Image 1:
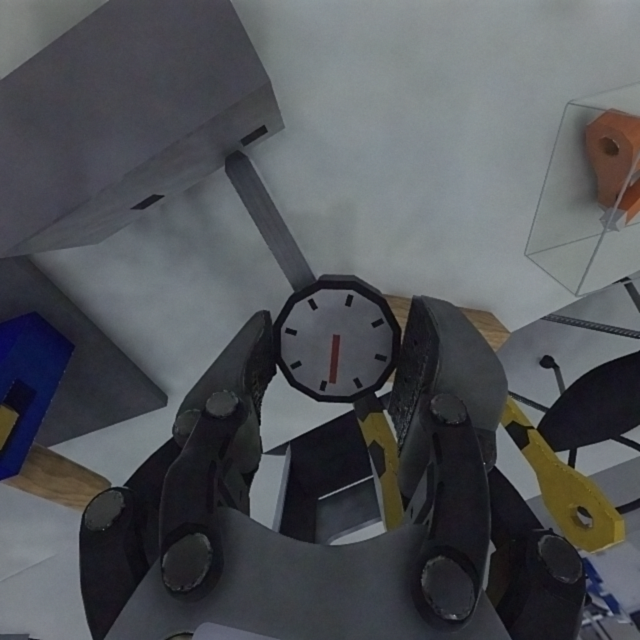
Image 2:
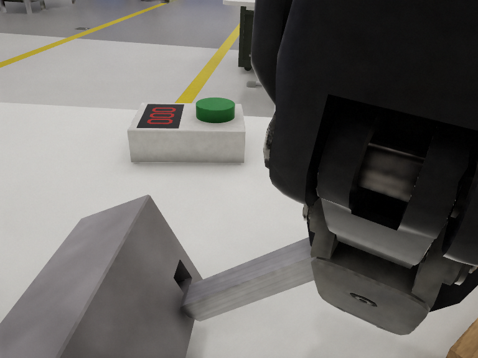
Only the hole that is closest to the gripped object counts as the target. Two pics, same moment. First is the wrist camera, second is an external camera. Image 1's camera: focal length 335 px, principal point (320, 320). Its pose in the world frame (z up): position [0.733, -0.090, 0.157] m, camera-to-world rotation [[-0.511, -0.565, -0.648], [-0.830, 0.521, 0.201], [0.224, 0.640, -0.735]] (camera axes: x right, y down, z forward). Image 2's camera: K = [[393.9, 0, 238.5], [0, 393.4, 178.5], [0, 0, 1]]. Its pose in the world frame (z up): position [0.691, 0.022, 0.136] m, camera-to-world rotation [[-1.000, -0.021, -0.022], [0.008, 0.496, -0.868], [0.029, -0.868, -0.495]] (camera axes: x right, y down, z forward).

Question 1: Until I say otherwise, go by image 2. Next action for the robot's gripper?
Tilt the gripped object's back end 6 degrees toward the bottom of the picture and 3 degrees to the far side, pivoting on its leading end. Twist it 3 degrees clockwise, as seen from its back end. Shift the gripped object 9.5 mm toward the top of the picture and 4.0 mm to the far side. Then slide it straight in.

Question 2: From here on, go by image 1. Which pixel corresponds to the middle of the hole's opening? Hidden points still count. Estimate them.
(253, 136)

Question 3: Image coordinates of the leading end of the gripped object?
(233, 155)

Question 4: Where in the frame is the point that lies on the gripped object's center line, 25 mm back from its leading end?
(271, 222)

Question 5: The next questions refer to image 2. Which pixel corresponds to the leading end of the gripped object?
(185, 306)

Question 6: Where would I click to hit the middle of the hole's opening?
(183, 277)

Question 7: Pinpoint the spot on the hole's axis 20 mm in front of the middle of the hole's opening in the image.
(234, 263)

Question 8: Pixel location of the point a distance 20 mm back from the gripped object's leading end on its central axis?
(236, 287)

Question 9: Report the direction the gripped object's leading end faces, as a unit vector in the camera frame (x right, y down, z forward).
[-0.86, 0.41, 0.31]

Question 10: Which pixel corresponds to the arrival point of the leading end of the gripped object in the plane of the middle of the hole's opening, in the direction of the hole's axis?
(183, 307)

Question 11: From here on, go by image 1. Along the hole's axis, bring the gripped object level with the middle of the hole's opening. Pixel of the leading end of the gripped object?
(232, 153)

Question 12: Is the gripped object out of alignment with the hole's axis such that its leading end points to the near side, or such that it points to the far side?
Far side

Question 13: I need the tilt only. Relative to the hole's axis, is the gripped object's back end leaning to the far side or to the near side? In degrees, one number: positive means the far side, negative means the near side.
-7
